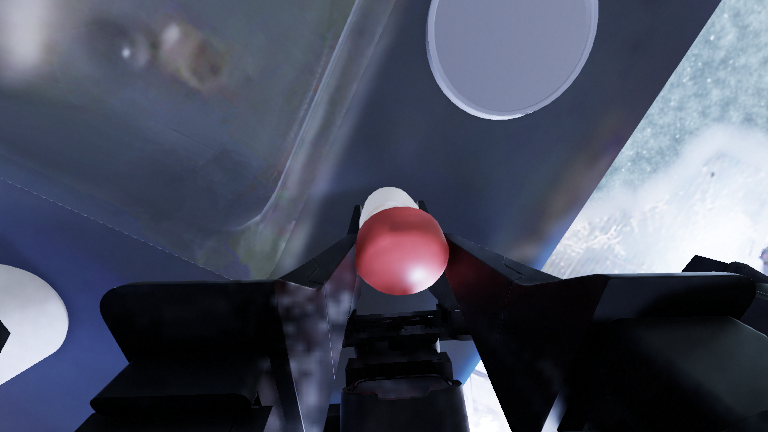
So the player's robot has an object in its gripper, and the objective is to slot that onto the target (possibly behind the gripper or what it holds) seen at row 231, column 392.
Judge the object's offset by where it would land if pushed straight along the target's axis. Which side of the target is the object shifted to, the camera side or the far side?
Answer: The far side, 1.9 mm.

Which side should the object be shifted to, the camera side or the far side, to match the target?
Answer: The camera side, 1.9 mm.

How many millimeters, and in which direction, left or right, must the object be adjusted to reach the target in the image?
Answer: 2.1 mm, left

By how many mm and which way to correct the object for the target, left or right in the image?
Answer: 2.1 mm left

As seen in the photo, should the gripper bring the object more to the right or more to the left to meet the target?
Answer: It should bring it more to the left.

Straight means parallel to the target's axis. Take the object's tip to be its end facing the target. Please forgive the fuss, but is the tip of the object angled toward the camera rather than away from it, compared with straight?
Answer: Yes

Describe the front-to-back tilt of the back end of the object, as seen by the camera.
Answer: Leaning away from the camera
